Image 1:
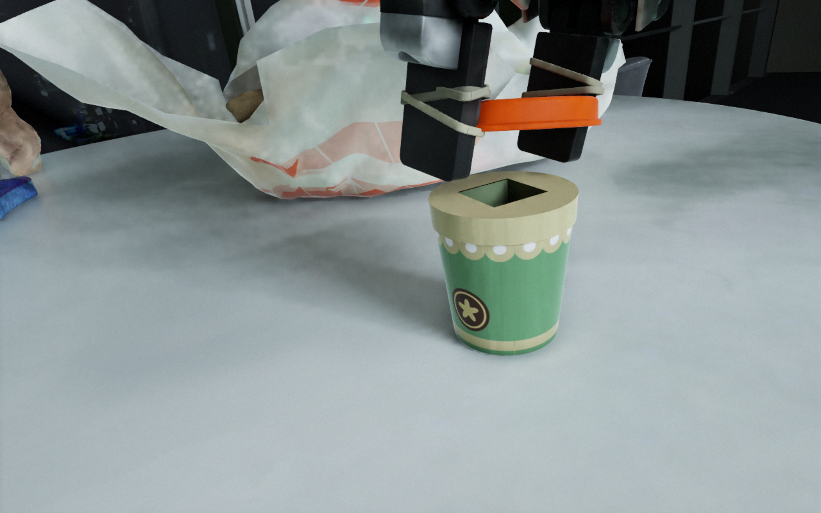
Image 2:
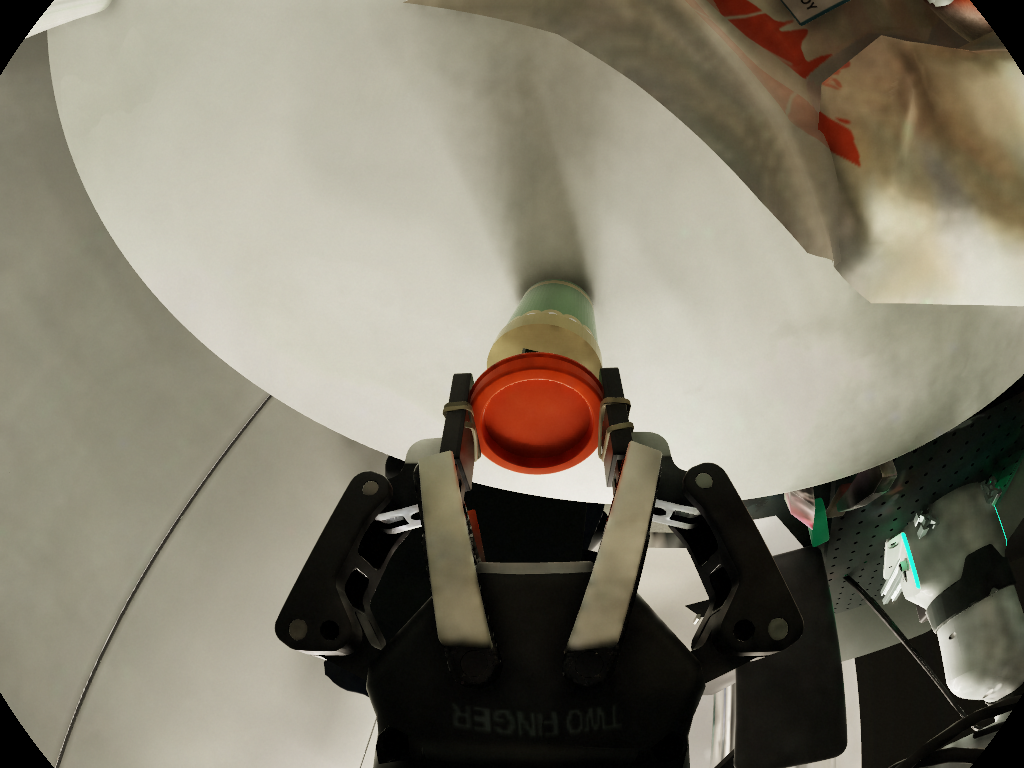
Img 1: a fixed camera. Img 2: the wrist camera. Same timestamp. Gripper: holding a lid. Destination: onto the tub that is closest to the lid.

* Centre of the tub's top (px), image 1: (501, 191)
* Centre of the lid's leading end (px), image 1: (507, 129)
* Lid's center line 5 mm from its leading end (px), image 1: (507, 111)
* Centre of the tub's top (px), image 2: (543, 374)
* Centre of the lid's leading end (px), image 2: (537, 414)
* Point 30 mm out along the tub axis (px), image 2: (532, 428)
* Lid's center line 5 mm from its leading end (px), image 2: (537, 422)
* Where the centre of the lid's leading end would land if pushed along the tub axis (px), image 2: (544, 380)
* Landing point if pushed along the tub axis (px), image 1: (509, 193)
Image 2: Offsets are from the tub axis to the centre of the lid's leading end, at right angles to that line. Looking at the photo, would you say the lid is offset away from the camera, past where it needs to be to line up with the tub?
Yes
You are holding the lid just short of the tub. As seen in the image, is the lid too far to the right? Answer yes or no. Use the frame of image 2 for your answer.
Yes
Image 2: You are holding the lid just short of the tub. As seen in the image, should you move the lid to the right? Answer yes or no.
No
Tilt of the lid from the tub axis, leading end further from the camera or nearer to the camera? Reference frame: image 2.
Further
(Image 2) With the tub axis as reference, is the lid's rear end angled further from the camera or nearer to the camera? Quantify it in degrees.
7° nearer
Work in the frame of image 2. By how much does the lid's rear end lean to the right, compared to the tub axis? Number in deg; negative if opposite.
8
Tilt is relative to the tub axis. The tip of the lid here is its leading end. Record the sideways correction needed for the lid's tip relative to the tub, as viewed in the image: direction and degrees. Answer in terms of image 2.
Right, 8°
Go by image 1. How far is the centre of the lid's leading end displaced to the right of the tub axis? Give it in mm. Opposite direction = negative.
2.4
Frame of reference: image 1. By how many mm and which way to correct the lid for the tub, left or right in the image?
2.4 mm left
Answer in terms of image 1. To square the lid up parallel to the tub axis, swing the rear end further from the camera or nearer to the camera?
Nearer
